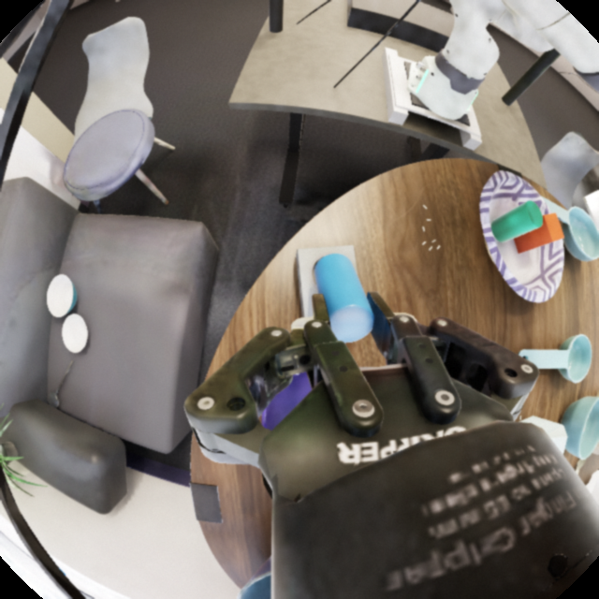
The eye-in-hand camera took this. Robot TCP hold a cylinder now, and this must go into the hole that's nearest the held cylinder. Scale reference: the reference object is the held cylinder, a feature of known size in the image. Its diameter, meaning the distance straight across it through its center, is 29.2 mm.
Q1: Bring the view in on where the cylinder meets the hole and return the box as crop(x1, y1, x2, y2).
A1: crop(210, 180, 420, 390)
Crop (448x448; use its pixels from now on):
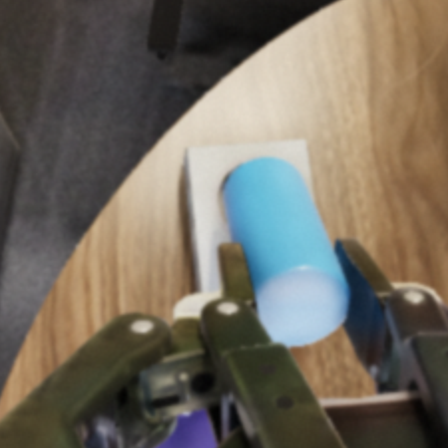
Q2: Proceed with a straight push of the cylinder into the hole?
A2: No. Tilt the cylinder's top 43 degrees up in the image, pivoting on its leading end. Then slide it straight in.
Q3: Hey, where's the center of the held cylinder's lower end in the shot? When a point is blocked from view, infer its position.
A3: (264, 192)
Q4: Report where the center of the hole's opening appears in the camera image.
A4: (257, 200)
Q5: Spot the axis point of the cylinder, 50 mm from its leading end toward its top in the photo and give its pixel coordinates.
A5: (292, 286)
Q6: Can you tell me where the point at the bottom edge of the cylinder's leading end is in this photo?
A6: (259, 227)
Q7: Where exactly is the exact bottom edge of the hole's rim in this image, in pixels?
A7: (258, 239)
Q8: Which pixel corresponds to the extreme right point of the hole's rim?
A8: (296, 200)
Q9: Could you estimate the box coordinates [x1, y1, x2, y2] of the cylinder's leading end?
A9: [222, 155, 304, 227]
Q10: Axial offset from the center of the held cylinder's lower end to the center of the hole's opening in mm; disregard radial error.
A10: Can't tell exactly at this size: roughly 7 to 30 mm. A closer look would help.
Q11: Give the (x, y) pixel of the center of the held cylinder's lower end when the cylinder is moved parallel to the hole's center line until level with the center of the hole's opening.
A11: (257, 200)
